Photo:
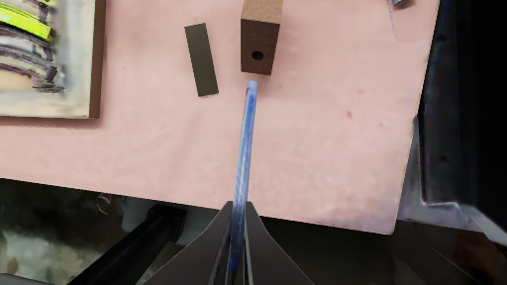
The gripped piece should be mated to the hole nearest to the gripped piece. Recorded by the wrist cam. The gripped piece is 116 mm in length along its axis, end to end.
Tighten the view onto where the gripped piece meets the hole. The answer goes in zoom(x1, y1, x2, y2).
zoom(190, 30, 300, 140)
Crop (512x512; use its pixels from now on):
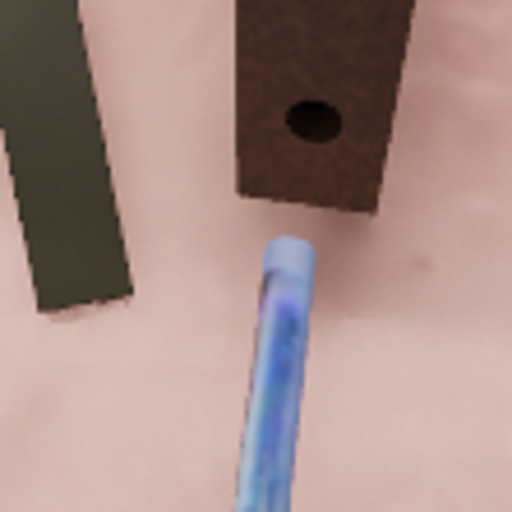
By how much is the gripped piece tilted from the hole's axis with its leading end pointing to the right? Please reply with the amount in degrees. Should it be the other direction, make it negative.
-3
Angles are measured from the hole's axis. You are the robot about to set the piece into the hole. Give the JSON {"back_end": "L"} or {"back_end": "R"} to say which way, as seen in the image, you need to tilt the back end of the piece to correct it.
{"back_end": "L"}
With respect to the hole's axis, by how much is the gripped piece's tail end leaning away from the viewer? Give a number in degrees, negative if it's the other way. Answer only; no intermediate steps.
4
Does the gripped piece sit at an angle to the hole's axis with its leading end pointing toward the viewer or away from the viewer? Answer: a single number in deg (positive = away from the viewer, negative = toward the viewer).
-4
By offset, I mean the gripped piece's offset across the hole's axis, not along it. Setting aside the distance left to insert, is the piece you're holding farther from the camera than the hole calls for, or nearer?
Farther
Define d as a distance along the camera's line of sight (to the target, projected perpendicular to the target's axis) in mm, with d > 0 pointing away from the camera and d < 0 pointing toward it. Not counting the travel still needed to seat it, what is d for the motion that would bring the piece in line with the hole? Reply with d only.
-3
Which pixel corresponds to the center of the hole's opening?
[314, 121]
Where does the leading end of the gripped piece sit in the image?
[290, 253]
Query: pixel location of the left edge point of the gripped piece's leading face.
[263, 249]
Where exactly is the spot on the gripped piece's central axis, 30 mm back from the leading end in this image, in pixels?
[271, 442]
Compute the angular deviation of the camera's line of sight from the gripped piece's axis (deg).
55°
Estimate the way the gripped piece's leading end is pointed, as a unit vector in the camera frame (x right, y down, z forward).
[0.08, -0.94, 0.34]
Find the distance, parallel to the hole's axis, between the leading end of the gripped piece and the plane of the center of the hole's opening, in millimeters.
22 mm
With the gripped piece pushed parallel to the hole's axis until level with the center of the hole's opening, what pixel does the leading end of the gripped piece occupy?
[309, 136]
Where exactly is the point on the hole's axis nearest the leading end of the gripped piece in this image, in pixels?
[295, 239]
